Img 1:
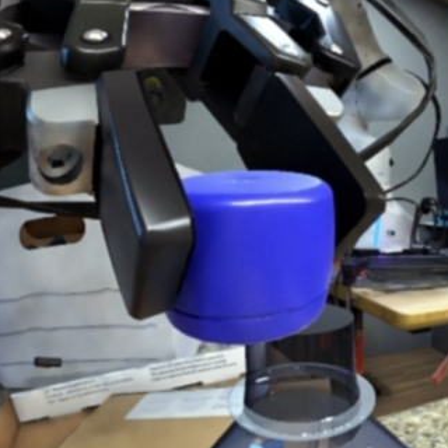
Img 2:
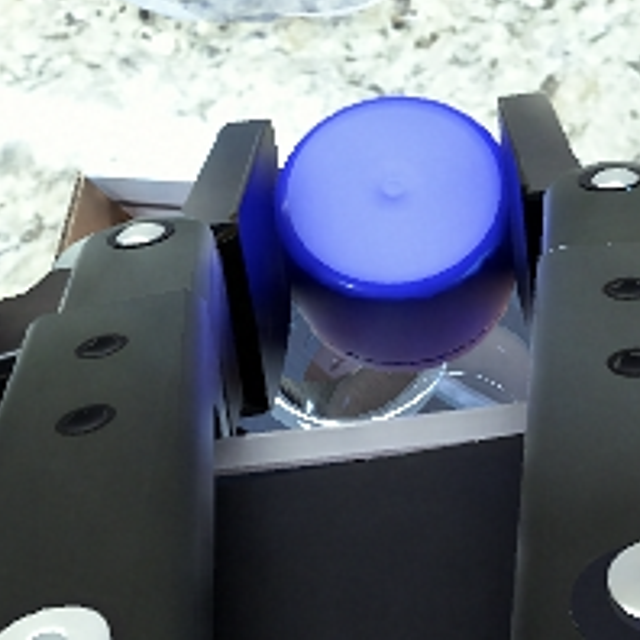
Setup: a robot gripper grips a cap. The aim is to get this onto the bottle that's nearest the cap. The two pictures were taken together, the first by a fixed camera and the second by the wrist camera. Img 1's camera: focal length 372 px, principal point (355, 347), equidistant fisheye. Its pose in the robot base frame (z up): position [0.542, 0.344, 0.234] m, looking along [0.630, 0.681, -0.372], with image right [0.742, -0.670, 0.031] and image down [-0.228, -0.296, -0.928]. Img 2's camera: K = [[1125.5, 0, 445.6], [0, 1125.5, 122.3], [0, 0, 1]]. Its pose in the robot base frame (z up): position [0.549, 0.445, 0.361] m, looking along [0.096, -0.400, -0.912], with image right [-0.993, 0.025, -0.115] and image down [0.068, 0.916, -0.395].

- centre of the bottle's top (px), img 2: (319, 298)
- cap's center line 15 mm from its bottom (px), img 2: (397, 216)
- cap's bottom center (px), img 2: (405, 272)
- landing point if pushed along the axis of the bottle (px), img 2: (410, 282)
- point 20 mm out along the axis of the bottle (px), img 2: (284, 257)
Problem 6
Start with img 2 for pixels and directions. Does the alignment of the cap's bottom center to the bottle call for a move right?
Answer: no
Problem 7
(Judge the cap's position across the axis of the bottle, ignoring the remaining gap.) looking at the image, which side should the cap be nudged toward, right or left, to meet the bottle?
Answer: left
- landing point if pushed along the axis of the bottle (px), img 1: (247, 330)
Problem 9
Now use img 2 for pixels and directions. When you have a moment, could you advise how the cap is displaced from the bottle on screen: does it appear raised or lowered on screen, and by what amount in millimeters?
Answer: Raised, 1.9 mm
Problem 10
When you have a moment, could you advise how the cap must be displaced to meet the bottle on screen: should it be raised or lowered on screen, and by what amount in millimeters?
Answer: Lowered, 1.9 mm
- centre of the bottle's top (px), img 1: (299, 315)
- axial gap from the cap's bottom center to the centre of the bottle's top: 5.3 mm
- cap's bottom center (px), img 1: (245, 302)
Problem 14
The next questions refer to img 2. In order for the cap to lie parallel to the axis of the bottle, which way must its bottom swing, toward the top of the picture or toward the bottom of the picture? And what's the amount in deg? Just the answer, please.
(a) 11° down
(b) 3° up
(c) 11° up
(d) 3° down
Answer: c
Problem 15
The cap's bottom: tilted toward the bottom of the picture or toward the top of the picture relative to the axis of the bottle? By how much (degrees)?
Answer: down, 11°
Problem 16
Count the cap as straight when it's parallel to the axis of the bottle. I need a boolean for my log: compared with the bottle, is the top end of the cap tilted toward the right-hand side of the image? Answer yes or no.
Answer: yes
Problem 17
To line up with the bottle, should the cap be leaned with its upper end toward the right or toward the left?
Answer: Its upper end should be leaned toward the left.
